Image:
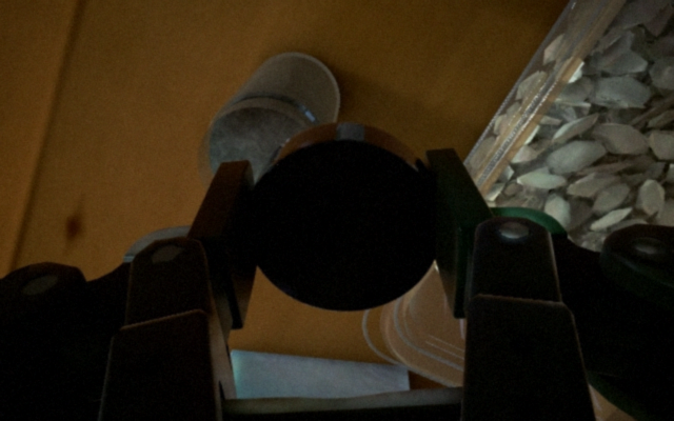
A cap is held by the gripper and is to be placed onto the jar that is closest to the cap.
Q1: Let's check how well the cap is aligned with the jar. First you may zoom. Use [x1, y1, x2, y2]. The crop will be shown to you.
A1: [90, 0, 500, 410]
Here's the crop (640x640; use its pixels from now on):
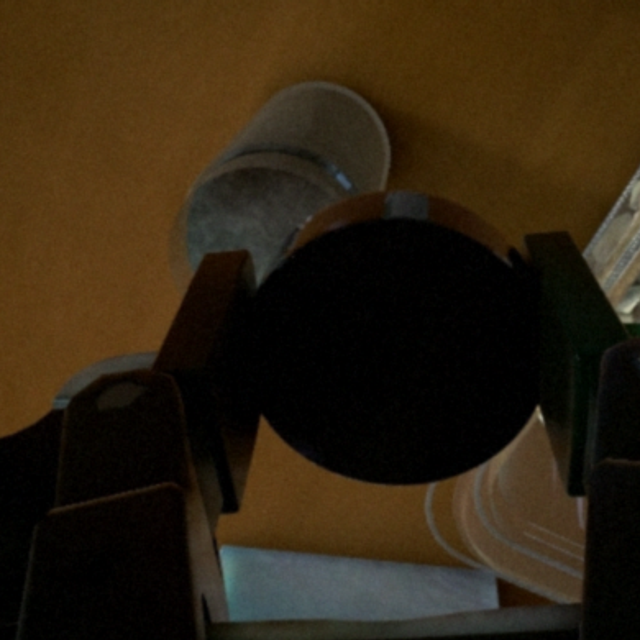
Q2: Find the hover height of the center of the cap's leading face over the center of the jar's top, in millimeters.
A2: 41.9 mm
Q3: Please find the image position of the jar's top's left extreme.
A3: [186, 223]
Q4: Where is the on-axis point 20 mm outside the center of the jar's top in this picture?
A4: [254, 287]
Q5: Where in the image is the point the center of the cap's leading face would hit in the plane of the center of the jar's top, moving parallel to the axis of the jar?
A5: [404, 234]
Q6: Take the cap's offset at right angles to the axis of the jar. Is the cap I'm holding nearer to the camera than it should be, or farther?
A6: It's nearer than it should be.
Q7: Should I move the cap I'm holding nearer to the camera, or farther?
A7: I should move it farther.
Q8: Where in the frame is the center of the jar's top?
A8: [273, 249]
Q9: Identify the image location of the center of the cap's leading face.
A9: [397, 325]
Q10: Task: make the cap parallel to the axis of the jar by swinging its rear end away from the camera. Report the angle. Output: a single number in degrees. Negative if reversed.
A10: -2
